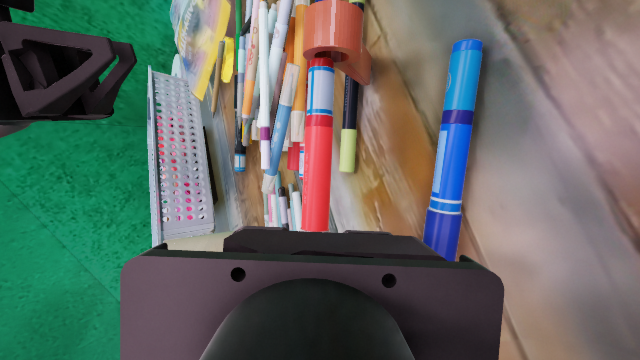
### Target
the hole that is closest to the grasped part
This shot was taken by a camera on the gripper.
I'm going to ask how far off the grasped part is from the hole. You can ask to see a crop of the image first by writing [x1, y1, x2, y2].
[240, 10, 390, 160]
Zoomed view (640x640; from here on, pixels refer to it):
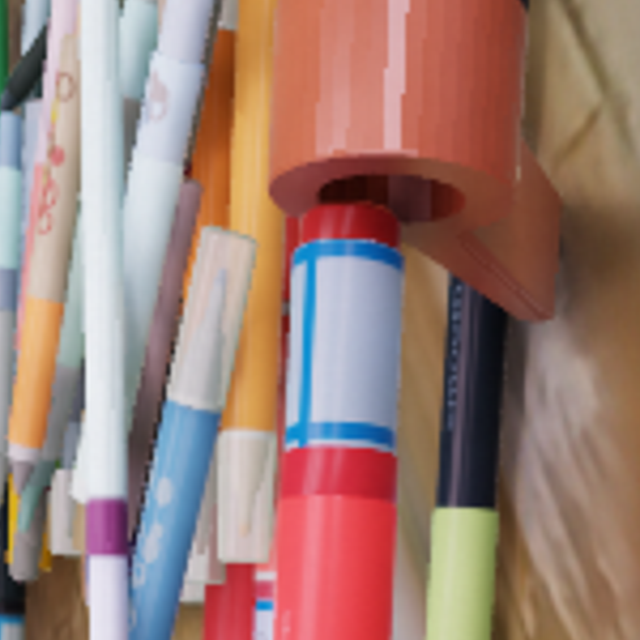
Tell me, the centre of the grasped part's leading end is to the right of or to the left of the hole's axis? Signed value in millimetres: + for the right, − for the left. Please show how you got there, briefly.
Leading end at (350, 217), hole at (391, 200)
Gap along the axis ≈ 0.7 mm
Pushed straight in, it lands at (350, 211)
Its miss has a component of 39.7 px to the left
Scale that way ≈ 7.33 px/mm
Offset = 39.7 / 7.33 = 5.4 mm
Answer: -5.4
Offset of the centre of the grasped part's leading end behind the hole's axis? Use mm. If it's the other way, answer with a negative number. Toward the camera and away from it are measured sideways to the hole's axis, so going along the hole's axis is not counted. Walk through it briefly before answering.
Leading end at (350, 217), hole at (391, 200)
Gap along the axis ≈ 0.7 mm
Pushed straight in, it lands at (350, 211)
Its miss has a component of 13.3 px away from the viewer
Scale that way ≈ 2.41 px/mm
Offset = 13.3 / 2.41 = 5.5 mm
Answer: 5.5
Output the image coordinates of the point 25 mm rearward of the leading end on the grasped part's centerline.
(342, 398)
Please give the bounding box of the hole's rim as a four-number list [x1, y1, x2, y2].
[316, 173, 466, 223]
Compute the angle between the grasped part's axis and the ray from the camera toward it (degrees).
69 degrees
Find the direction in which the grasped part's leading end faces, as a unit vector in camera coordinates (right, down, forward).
[0.04, -1.00, -0.04]
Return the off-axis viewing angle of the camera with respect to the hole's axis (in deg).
72 degrees
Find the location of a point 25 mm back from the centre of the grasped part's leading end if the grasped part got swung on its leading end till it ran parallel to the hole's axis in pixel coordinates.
(341, 401)
